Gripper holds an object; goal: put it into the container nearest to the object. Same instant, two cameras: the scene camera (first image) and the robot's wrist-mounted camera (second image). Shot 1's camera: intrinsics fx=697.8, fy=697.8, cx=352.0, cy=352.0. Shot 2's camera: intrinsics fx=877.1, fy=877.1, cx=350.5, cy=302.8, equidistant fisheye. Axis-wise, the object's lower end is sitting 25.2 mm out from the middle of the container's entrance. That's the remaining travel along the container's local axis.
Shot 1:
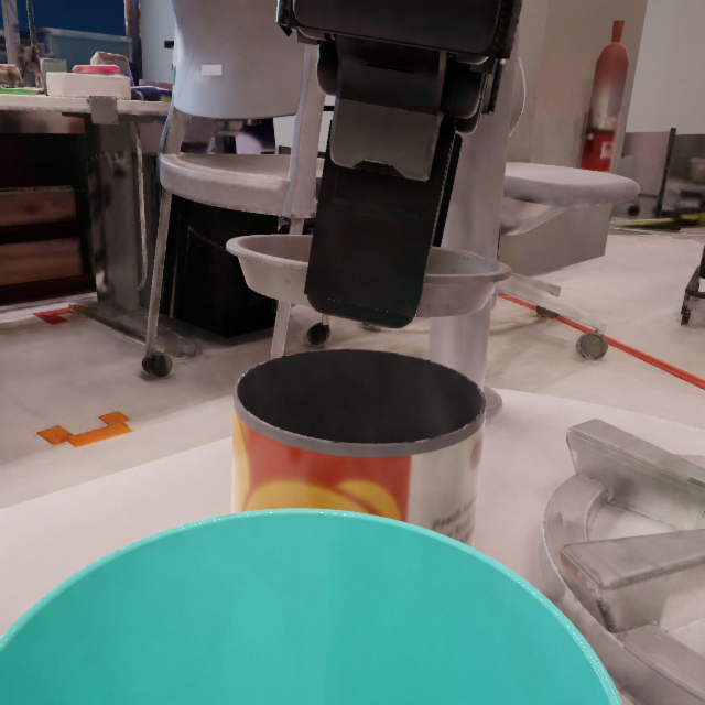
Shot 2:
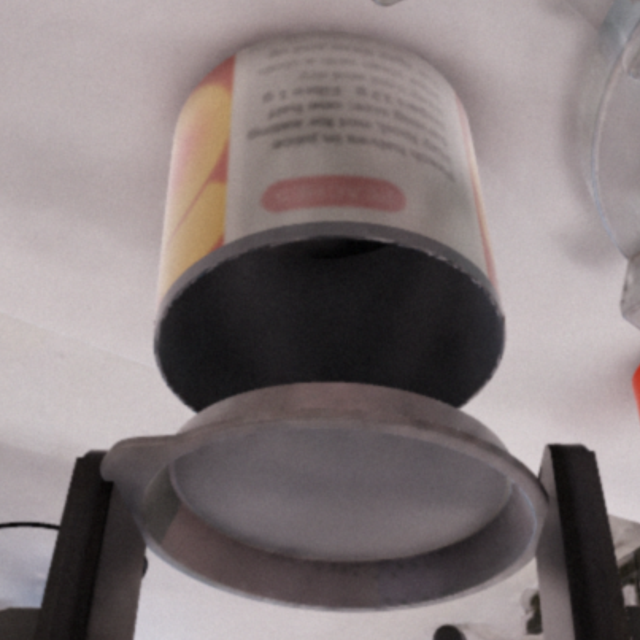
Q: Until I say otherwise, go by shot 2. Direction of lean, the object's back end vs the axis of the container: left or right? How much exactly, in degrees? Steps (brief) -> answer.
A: Leading end at (339, 484)
10 mm back along its center line: (337, 540)
If it were straight, that would be at (342, 541)
The difference has a component of 5.5 px left
At about 6.5 px/mm, that's 5.5 / 6.5 = 0.8 mm
Its back end leans asin(0.8 / 10) = 5° that way, so its leading end points right
Answer: 5 degrees left
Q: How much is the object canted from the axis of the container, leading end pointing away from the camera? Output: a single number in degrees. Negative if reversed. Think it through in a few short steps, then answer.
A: Leading end at (339, 484)
10 mm back along its center line: (337, 540)
If it were straight, that would be at (342, 541)
The difference has a component of 0.8 px toward the camera
At about 2.64 px/mm, that's 0.8 / 2.64 = 0.3 mm
Its back end leans asin(0.3 / 10) = 2° that way, so its leading end points away from the camera
Answer: 2
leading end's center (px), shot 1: (365, 291)
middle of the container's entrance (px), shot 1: (360, 389)
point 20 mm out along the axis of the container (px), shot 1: (364, 312)
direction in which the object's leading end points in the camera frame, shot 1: [-0.09, 0.96, 0.25]
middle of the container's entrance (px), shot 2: (330, 358)
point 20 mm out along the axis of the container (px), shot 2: (335, 456)
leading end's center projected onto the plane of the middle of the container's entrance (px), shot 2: (333, 357)
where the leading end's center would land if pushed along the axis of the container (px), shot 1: (360, 389)
